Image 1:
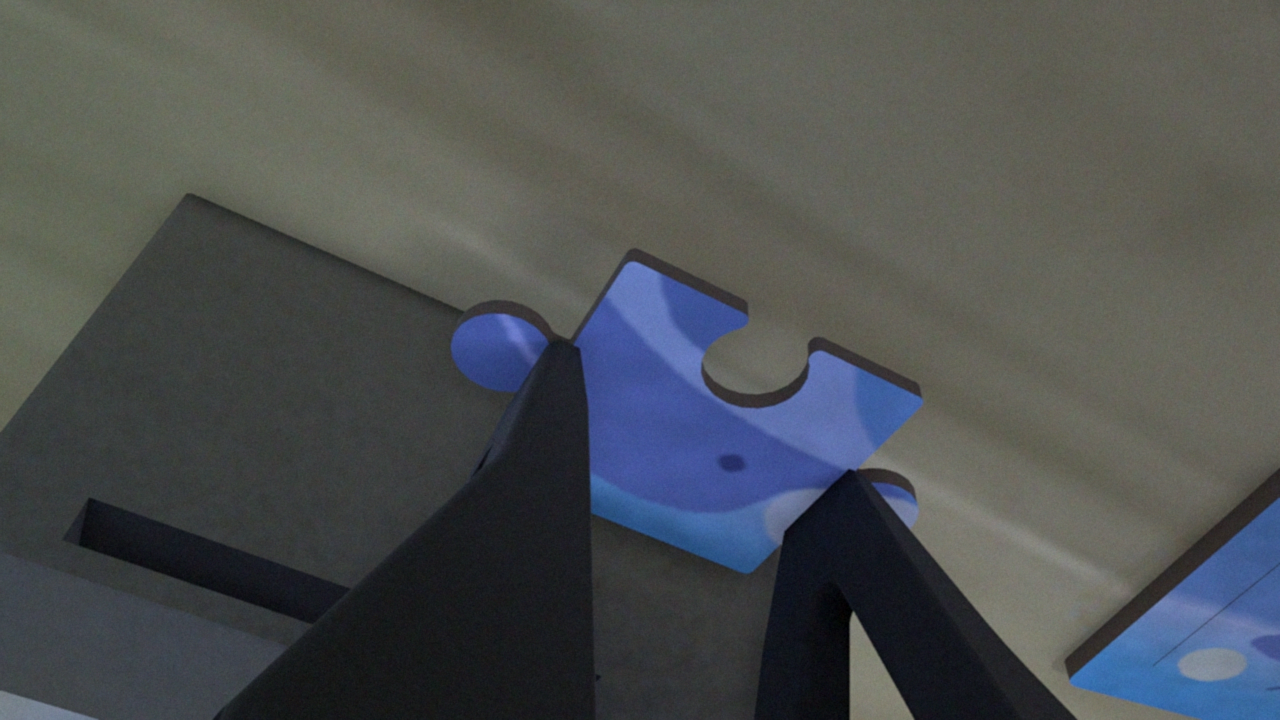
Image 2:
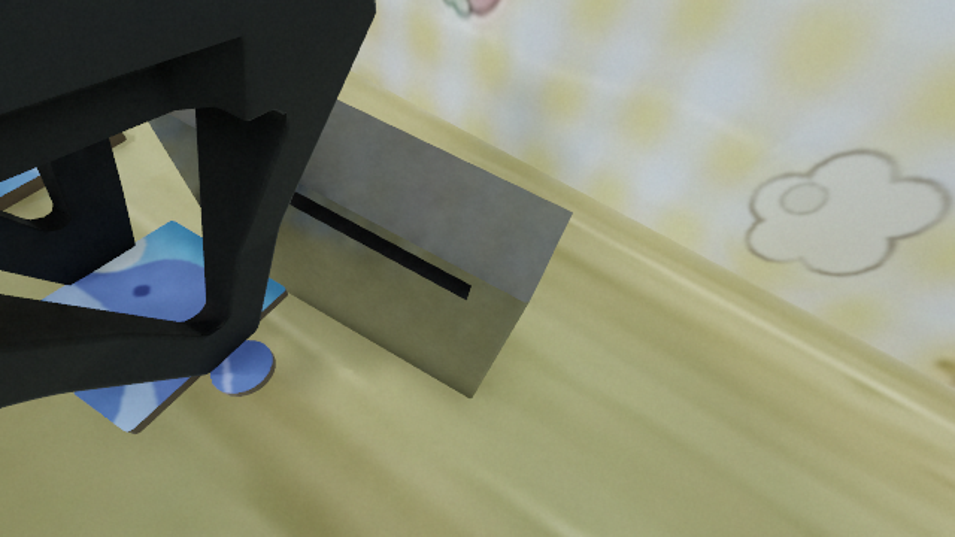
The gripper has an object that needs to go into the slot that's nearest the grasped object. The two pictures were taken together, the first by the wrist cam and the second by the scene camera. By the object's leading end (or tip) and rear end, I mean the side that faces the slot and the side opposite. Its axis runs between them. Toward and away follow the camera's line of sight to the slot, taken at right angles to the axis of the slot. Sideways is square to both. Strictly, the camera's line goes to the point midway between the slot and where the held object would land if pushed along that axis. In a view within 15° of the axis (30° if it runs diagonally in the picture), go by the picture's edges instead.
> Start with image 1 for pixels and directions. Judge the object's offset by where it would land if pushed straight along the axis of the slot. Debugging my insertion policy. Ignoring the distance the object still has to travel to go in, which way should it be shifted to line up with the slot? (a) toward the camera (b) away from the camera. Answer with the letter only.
a
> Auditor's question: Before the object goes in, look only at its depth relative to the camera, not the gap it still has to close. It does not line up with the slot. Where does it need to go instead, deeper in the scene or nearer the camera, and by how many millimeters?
Nearer the camera, 27.2 mm
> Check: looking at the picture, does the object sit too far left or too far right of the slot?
Too far right
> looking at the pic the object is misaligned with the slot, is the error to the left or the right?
to the right
